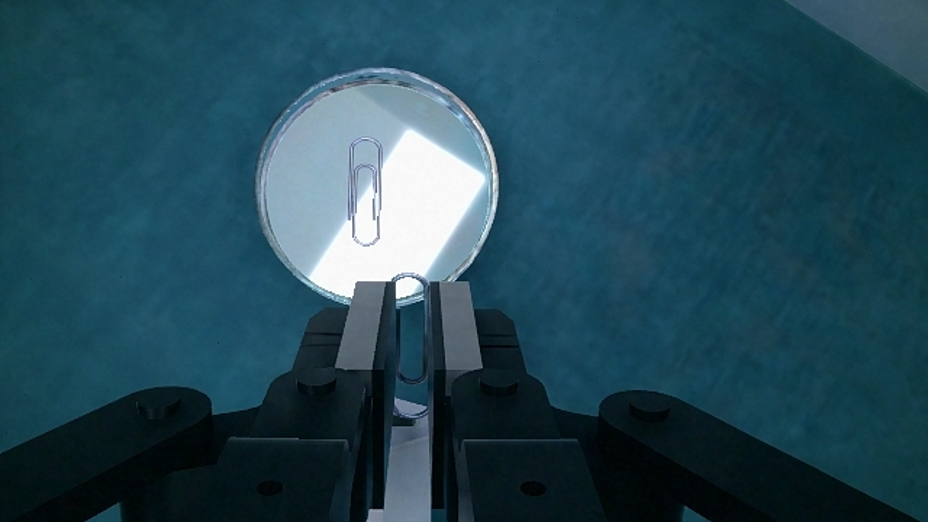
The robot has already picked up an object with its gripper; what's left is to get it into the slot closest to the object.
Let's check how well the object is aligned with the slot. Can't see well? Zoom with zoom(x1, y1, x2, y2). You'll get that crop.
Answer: zoom(300, 280, 500, 480)
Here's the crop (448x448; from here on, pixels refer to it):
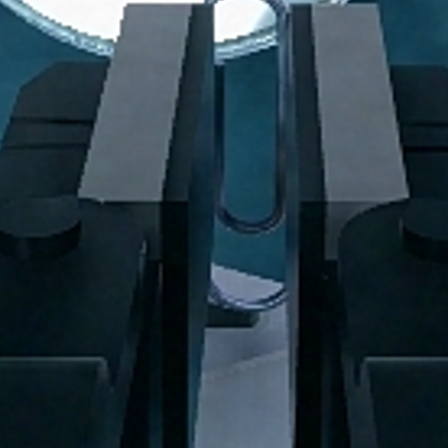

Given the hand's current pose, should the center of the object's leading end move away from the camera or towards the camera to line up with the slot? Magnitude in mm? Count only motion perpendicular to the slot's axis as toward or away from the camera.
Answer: away, 1.8 mm

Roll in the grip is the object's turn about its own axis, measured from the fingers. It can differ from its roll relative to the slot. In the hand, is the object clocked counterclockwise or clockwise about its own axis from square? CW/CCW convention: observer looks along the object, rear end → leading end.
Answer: clockwise

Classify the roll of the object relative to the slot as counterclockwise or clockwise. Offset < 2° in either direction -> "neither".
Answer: clockwise
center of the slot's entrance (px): (188, 315)
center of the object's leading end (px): (248, 311)
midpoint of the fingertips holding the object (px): (249, 157)
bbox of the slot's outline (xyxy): [117, 303, 258, 327]
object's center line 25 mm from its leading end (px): (249, 26)
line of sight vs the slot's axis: 60.8°
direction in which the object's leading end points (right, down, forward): [-0.02, 0.94, 0.34]
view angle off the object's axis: 60.4°
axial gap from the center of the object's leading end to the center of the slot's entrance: 1.3 mm
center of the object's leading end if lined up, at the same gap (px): (188, 301)
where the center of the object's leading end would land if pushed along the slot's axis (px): (248, 325)
